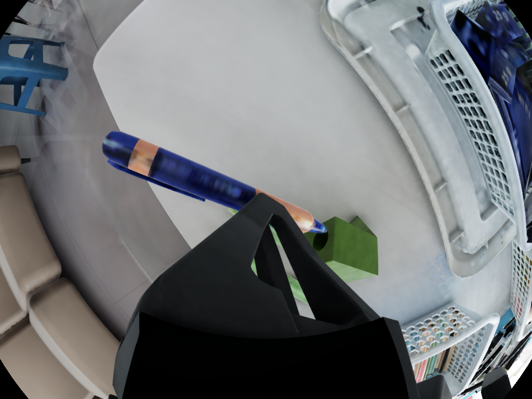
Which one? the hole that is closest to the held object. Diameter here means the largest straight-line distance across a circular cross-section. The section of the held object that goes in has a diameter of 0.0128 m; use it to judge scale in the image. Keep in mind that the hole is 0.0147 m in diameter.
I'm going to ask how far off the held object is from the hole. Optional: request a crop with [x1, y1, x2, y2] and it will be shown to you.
[270, 190, 370, 290]
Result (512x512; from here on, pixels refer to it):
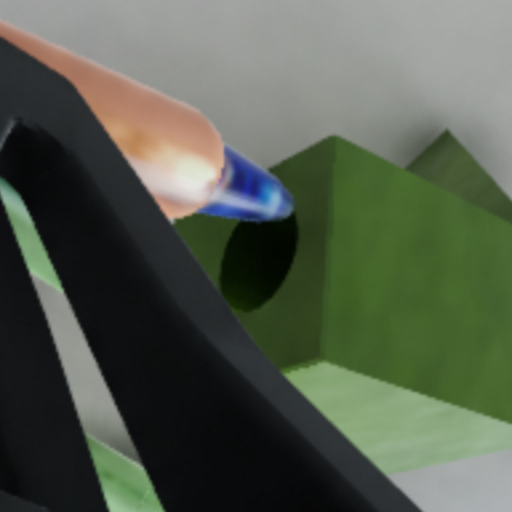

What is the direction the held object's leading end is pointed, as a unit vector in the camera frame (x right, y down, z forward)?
[0.81, 0.33, 0.48]

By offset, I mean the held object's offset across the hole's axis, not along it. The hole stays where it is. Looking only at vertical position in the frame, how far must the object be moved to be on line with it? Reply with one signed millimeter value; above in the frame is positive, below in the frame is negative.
-6.5 mm

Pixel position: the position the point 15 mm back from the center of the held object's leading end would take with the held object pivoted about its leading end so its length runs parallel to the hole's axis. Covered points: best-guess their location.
[182, 161]

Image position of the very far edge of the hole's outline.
[228, 240]

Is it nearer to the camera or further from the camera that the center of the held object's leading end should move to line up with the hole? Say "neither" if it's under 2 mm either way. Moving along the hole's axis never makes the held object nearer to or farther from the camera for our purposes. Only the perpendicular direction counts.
Further

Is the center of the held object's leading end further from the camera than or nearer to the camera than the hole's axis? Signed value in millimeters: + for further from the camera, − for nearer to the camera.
-5.1

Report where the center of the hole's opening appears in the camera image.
[257, 254]

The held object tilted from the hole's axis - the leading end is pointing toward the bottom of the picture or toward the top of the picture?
Up

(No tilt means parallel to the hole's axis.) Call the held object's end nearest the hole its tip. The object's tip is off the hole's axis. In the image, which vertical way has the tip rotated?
Up

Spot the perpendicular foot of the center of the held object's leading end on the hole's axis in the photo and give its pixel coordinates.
[240, 247]

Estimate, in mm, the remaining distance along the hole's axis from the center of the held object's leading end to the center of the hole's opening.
2.8 mm

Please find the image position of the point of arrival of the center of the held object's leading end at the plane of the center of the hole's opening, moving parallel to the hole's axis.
[301, 213]

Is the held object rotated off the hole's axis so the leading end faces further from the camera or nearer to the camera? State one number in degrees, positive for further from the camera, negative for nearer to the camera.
12
